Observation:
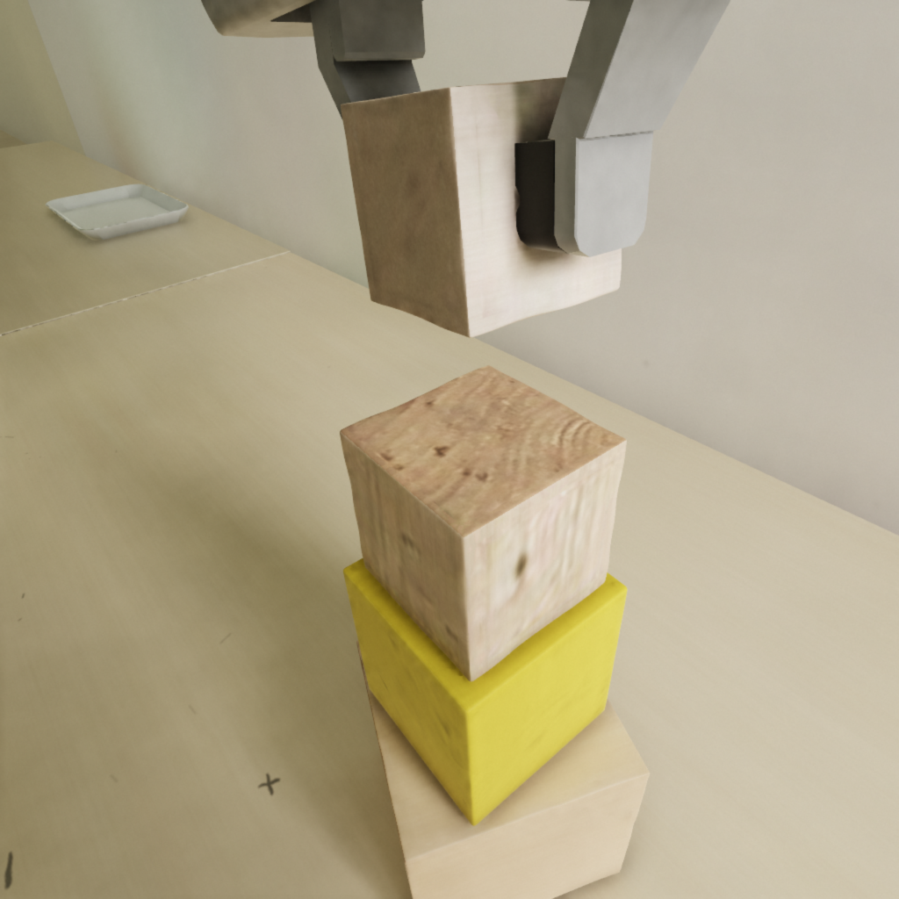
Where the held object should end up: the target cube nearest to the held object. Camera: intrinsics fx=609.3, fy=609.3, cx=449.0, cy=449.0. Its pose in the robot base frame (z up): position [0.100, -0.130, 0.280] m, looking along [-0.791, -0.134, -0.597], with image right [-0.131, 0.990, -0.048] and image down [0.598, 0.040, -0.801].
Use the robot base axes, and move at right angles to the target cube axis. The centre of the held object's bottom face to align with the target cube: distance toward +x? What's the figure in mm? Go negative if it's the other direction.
9.8

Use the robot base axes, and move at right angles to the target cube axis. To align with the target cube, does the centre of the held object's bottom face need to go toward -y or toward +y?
-y

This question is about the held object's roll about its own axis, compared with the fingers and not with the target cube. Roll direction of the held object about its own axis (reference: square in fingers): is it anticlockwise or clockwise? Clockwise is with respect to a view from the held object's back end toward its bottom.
clockwise

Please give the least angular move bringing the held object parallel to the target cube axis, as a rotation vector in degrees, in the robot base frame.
[-4, 7, 0]

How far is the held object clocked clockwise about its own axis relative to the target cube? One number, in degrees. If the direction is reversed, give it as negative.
4

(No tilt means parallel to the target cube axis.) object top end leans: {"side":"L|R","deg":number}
{"side":"L","deg":3}

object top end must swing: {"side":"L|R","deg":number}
{"side":"R","deg":3}
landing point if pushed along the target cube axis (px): (491, 411)

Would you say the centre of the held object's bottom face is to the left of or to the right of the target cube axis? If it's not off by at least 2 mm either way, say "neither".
right

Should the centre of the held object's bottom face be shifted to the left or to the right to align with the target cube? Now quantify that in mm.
left, 3.2 mm
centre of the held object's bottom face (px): (490, 296)
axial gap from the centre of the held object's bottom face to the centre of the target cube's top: 30.7 mm
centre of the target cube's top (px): (478, 433)
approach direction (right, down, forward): [0.05, 0.80, 0.60]
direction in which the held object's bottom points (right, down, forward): [0.09, 0.87, 0.48]
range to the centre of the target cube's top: 14.7 cm

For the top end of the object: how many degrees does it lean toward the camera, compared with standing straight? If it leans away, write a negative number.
-7°

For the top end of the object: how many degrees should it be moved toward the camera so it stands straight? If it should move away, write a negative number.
+7°

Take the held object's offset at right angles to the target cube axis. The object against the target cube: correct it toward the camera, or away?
toward the camera

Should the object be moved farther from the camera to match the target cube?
No

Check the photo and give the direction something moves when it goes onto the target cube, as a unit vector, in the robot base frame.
[0.00, 0.00, -1.00]

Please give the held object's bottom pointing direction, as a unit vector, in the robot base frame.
[0.12, 0.06, -0.99]
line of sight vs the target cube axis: 55°
